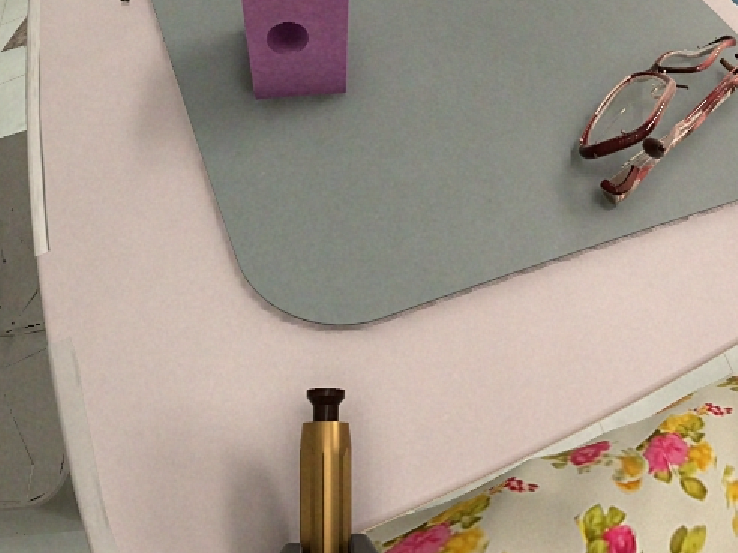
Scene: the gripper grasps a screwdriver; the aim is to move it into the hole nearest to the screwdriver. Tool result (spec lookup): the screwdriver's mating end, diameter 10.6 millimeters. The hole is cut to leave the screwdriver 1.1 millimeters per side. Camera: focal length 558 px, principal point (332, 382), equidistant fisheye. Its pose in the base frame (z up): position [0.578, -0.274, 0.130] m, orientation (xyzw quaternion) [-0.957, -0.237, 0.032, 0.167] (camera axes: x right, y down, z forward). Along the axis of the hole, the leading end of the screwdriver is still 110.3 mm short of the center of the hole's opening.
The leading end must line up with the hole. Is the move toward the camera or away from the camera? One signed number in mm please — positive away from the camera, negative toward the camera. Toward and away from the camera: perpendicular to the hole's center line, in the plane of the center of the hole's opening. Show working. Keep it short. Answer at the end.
Leading end at (326, 389), hole at (287, 38)
Gap along the axis ≈ 110.3 mm
Pushed straight in, it lands at (296, 51)
Its miss has a component of 13.5 px away from the camera
Scale that way ≈ 2.49 px/mm
Offset = 13.5 / 2.49 = 5.4 mm
Answer: -5.4
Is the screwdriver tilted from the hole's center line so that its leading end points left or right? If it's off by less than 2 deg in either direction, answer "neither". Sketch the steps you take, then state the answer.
Leading end at (326, 389)
30 mm back along its center line: (325, 535)
If it were straight, that would be at (339, 535)
The difference has a component of 13.3 px left
At about 5.05 px/mm, that's 13.3 / 5.05 = 2.6 mm
Its rear end leans asin(2.6 / 30) = 5° that way, so its leading end points right
Answer: Right
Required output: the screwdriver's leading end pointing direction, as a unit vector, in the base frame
[-0.46, 0.87, 0.20]
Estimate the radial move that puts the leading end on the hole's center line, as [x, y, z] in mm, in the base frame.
[-2.2, -1.4, 5.3]
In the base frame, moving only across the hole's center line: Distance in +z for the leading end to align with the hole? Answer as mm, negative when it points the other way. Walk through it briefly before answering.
Move right ≈ -2.4 mm, along [0.84, 0.54, 0.02]
Move away from the camera ≈ -5.4 mm, along [0.02, 0.01, -1.00]
z: -2.4 × 0.02 + -5.4 × -1.0 = 5.4 mm
Answer: 5.4
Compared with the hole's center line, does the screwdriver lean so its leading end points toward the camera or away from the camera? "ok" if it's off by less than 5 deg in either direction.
Toward
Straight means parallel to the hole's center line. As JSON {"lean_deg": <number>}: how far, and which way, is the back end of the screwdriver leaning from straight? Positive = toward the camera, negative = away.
{"lean_deg": -12}
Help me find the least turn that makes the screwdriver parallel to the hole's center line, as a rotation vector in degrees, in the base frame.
[-10, -6, 5]
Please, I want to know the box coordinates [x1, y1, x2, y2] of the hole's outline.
[266, 22, 309, 54]
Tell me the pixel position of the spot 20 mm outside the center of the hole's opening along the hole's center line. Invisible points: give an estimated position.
(290, 77)
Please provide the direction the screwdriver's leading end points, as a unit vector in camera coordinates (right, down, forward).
[0.00, -0.99, 0.14]
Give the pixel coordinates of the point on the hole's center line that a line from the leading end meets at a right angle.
(313, 381)
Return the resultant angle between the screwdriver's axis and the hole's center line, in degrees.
13
